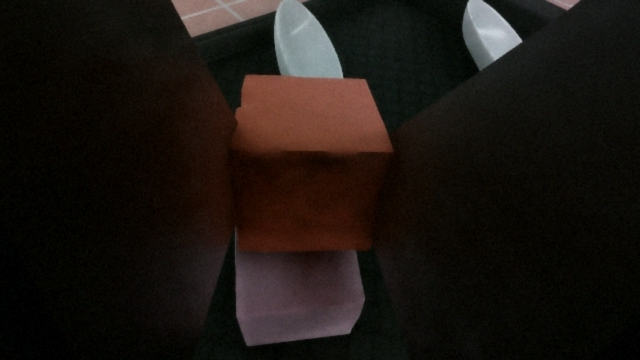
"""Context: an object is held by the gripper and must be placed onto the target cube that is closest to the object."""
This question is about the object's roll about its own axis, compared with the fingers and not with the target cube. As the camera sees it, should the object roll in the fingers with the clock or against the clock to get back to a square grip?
with the clock
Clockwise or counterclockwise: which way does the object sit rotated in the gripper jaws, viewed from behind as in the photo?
Counterclockwise
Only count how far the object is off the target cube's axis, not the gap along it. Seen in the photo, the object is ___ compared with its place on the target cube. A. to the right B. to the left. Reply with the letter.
A
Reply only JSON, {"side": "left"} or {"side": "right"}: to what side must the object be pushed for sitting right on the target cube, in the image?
{"side": "left"}
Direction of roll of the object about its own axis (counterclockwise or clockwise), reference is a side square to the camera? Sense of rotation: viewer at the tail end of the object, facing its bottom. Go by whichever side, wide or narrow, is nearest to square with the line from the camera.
counterclockwise
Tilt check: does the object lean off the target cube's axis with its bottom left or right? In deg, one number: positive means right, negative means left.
0
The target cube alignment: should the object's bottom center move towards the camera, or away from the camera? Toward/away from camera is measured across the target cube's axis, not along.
towards
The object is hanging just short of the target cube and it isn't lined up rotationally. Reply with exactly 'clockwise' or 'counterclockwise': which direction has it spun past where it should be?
clockwise
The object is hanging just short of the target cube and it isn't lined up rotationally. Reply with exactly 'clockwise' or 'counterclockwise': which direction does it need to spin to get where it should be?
counterclockwise
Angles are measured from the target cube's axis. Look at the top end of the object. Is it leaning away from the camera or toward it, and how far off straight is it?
Away from the camera, 14 degrees
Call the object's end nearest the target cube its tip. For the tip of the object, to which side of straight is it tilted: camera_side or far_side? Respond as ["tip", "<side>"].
["tip", "camera_side"]
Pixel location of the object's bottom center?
[303, 202]
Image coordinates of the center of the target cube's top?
[295, 249]
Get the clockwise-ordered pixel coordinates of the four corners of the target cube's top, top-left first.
[234, 204], [344, 195], [368, 303], [232, 319]
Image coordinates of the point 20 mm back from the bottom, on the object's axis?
[306, 146]
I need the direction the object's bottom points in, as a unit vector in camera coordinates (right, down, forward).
[-0.07, 0.77, 0.63]
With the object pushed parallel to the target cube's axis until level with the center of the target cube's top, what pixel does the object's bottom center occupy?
[303, 211]
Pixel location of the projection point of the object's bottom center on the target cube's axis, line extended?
[295, 241]
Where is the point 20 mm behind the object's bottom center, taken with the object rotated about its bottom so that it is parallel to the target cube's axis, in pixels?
[306, 158]
